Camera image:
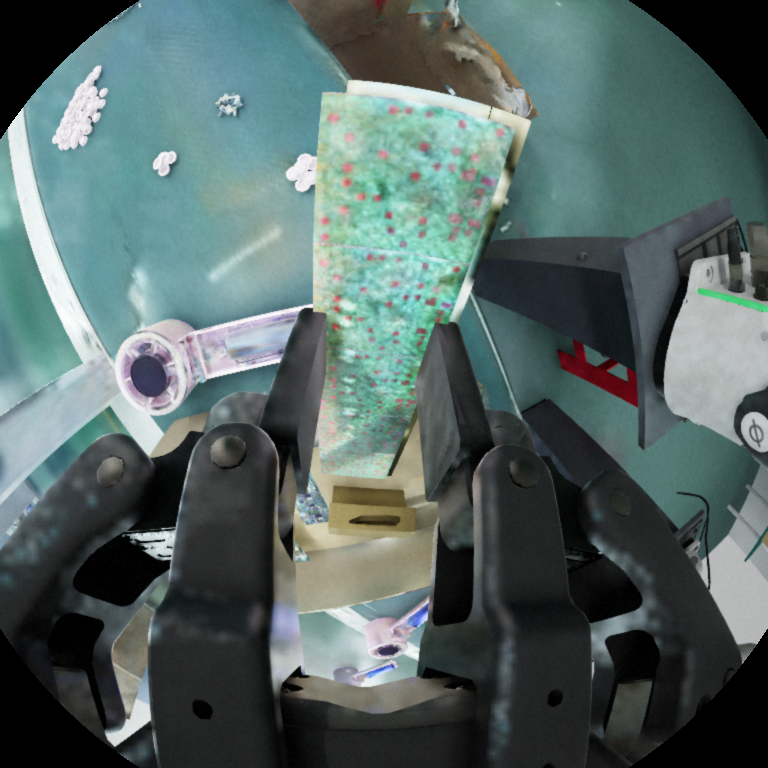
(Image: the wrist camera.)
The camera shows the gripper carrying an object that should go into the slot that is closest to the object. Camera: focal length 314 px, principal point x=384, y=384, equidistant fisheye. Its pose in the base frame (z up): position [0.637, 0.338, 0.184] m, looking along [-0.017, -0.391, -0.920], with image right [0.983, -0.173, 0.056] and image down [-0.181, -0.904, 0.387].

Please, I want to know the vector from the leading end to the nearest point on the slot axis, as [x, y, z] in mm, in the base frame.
[17.0, -7.4, 3.4]
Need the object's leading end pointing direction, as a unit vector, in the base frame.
[-0.27, -0.83, -0.49]
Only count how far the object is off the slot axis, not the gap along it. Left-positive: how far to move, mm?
-18.4 mm
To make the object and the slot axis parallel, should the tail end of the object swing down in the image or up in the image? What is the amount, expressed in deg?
1° down
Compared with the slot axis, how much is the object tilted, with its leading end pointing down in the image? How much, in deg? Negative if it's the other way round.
1
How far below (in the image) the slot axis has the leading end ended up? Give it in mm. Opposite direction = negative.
-4.3
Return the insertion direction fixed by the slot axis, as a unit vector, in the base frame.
[-0.26, -0.82, -0.51]
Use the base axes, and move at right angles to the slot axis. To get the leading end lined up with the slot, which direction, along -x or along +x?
+x
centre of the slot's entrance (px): x=374, y=519
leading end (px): x=356, y=473
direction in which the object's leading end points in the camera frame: [-0.14, 0.61, 0.78]
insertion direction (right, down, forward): [-0.14, 0.59, 0.79]
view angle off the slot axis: 14°
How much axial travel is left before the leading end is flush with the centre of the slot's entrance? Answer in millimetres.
Hard to tell when looking along the axis: probably 65 to 89 mm. A look from the side would help.
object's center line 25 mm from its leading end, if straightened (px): x=360, y=452
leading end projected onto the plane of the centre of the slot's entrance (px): x=349, y=513
